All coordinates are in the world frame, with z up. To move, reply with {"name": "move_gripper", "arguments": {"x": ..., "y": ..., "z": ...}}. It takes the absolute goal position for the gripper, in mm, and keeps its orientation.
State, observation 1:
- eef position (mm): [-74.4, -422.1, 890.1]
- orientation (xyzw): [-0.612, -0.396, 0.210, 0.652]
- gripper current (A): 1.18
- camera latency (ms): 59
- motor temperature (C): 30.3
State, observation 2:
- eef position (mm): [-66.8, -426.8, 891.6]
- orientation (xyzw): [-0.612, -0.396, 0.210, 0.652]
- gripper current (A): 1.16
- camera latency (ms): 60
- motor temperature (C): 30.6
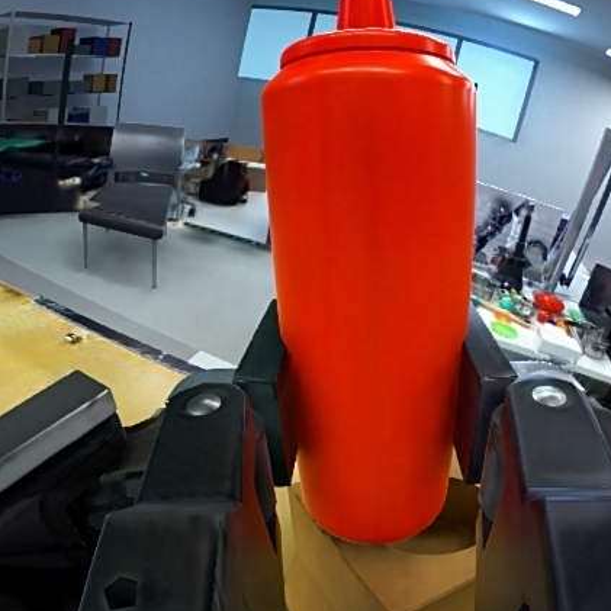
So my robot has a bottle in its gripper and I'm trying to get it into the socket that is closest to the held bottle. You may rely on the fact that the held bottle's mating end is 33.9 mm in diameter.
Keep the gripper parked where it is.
{"name": "move_gripper", "arguments": {"x": -66.8, "y": -426.8, "z": 891.6}}
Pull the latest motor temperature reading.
30.6 C
